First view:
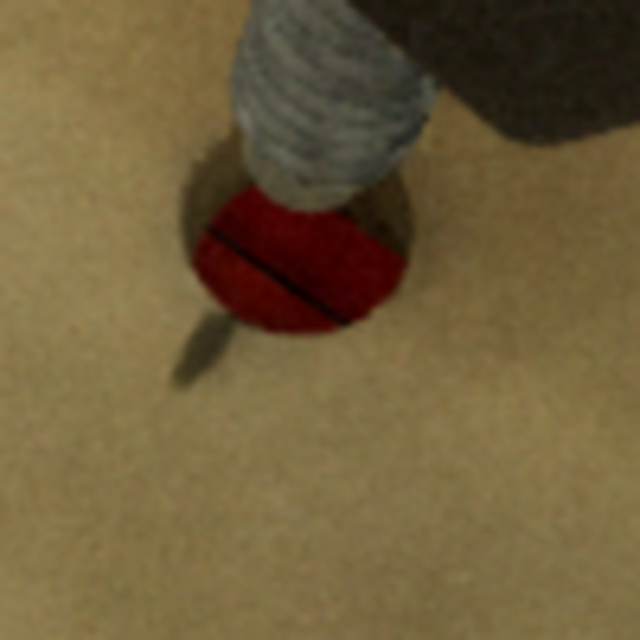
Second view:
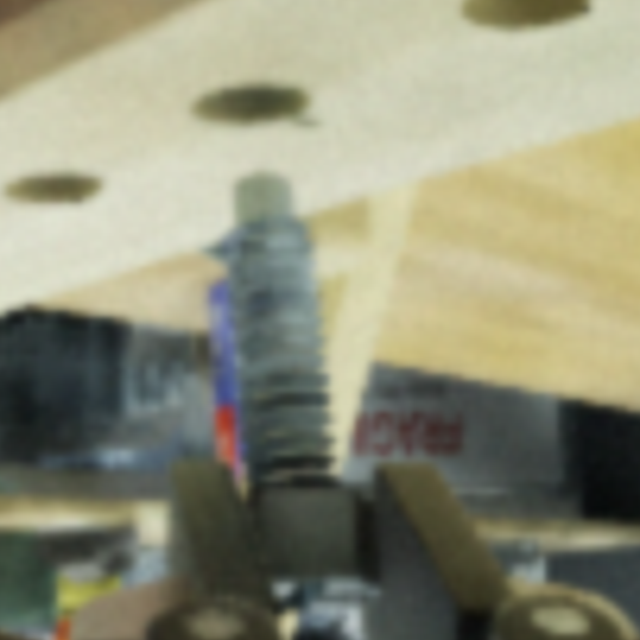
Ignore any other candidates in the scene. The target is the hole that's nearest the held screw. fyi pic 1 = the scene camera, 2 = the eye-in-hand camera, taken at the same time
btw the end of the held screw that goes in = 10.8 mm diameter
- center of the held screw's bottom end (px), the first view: (304, 156)
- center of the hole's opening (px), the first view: (298, 221)
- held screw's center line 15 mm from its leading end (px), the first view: (349, 39)
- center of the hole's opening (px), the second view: (252, 106)
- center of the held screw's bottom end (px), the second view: (261, 183)
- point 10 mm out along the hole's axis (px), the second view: (259, 182)
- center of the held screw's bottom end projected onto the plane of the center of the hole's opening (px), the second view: (254, 105)
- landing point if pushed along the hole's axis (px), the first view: (305, 224)

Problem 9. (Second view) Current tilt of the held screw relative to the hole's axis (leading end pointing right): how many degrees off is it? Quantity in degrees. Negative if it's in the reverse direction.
-1

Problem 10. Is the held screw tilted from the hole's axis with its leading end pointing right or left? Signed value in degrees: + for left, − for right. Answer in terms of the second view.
1

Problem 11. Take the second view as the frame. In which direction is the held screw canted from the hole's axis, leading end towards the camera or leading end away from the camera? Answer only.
away

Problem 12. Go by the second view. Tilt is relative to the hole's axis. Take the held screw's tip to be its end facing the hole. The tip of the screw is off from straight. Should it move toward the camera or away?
toward

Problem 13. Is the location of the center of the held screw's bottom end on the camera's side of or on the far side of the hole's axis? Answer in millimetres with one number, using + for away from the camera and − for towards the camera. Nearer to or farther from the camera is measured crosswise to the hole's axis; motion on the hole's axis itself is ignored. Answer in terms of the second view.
-0.4
